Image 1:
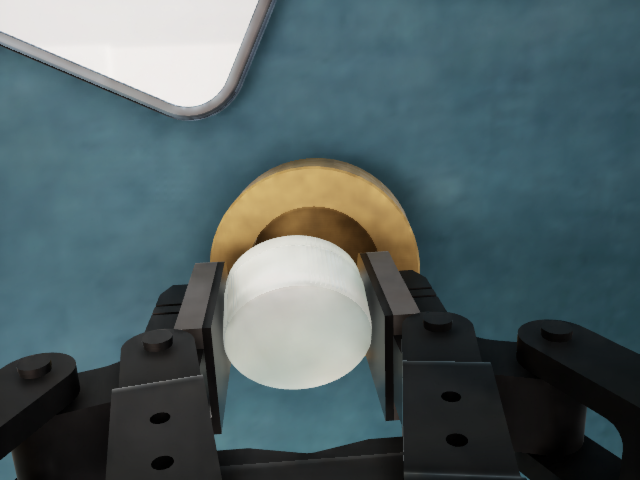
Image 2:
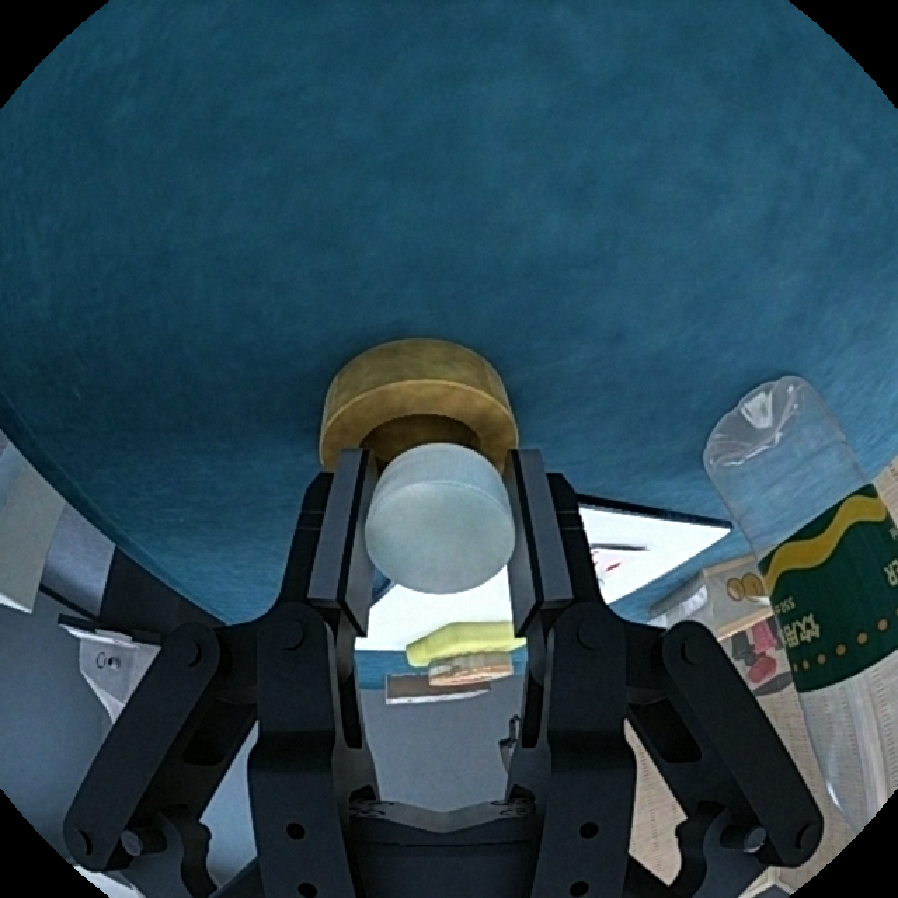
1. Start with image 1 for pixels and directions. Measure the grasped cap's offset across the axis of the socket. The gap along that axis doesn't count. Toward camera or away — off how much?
0.8 mm away from the camera.
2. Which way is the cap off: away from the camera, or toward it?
away
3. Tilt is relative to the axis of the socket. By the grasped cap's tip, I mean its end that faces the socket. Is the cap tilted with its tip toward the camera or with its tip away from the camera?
It's tilted 22° with its tip toward the camera.
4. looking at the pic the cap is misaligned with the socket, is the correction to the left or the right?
to the right
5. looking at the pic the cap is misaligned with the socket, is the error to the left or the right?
to the left
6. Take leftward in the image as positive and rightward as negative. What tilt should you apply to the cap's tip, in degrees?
-11°
